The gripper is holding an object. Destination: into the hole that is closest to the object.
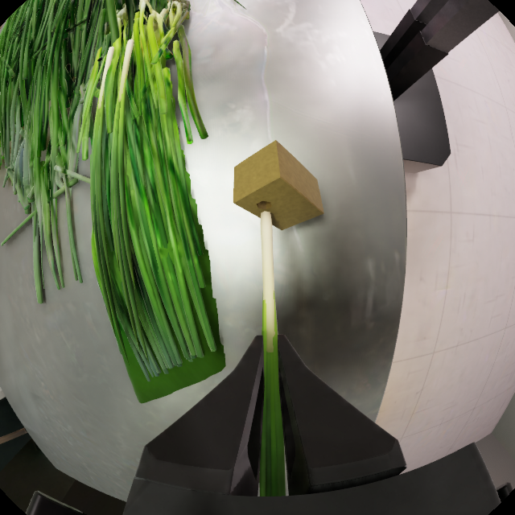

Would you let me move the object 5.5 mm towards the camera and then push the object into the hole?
Yes. It's already straight, so go ahead.
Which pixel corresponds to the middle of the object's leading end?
(265, 212)
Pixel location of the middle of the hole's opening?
(264, 205)
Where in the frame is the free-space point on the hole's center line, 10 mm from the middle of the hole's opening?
(265, 220)
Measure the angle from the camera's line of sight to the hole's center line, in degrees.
56 degrees
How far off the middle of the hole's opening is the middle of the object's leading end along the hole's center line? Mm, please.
1.0 mm
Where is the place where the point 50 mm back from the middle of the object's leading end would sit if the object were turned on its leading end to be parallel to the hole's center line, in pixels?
(270, 298)
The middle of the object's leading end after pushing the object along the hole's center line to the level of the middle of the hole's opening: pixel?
(265, 210)
